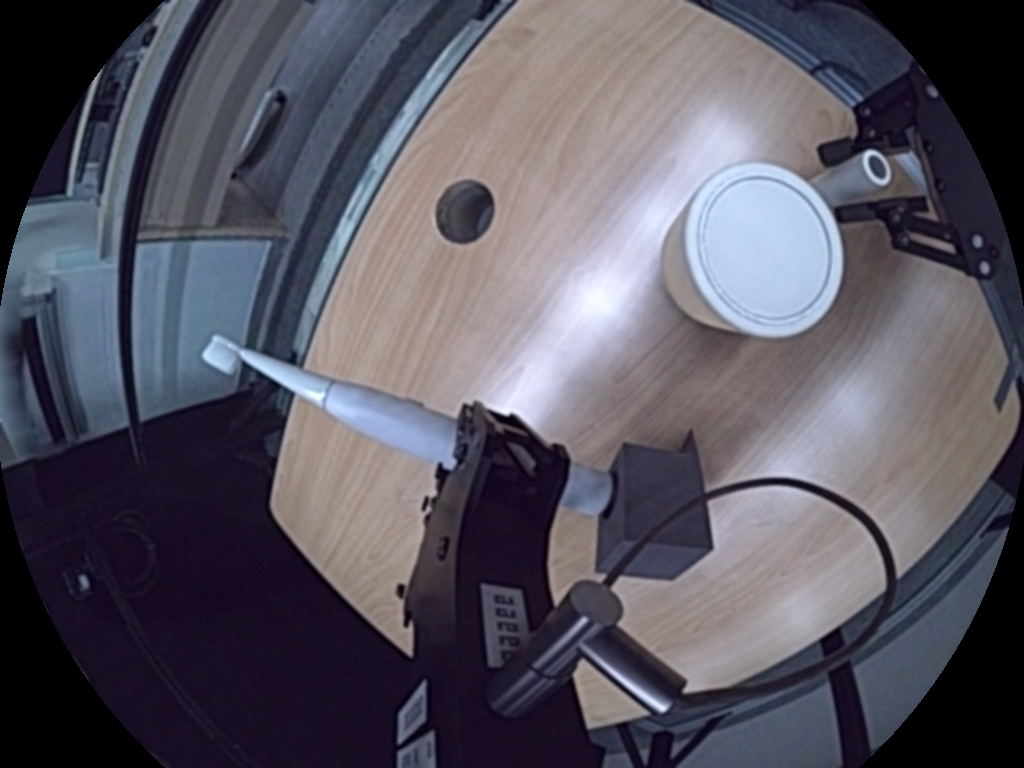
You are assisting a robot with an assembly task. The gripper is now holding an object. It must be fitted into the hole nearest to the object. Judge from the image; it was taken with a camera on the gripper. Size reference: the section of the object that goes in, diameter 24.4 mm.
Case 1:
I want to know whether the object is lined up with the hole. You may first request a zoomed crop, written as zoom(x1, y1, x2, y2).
zoom(550, 430, 660, 540)
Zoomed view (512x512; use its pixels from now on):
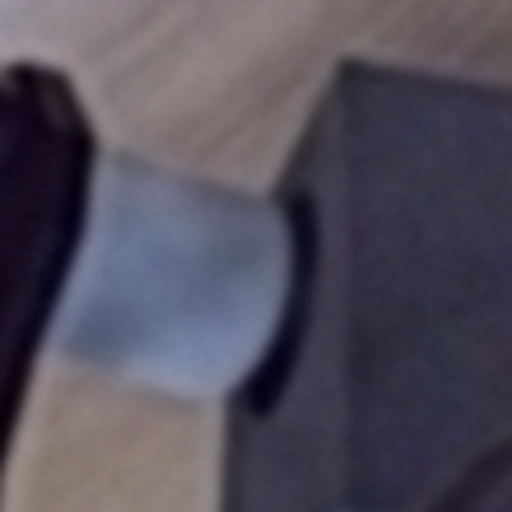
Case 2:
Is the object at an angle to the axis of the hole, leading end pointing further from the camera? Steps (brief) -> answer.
If it were straight, the object would be seen about 76° from end-on
It's seen about 62° from end-on
Its tail end leans 76 - 62 = 14° nearer to the camera, so its leading end points further from the camera
So: Yes
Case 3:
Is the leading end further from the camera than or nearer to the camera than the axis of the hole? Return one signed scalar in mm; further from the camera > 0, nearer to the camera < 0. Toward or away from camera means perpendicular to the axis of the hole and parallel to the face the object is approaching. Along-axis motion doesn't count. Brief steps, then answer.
Leading end at (235, 297), hole at (280, 303)
Gap along the axis ≈ 4.2 mm
Pushed straight in, it lands at (271, 303)
Its miss has a component of 8.9 px further from the camera
Scale that way ≈ 2.29 px/mm
Offset = 8.9 / 2.29 = 3.9 mm
So: +3.9
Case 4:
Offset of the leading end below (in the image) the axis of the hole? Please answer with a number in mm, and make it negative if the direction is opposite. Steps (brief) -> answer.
Leading end at (235, 297), hole at (280, 303)
Gap along the axis ≈ 4.2 mm
Pushed straight in, it lands at (271, 303)
Its miss has a component of 1.7 px toward the bottom of the picture
Scale that way ≈ 8.89 px/mm
Offset = 1.7 / 8.89 = 0.2 mm
So: +0.2
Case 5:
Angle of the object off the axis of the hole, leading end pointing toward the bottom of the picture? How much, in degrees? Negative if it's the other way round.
+6
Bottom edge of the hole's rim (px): (255, 419)
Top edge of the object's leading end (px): (265, 196)
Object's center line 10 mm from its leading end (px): (159, 274)
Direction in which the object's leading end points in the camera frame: [0.92, 0.36, 0.15]
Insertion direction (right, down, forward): [0.98, 0.21, -0.07]
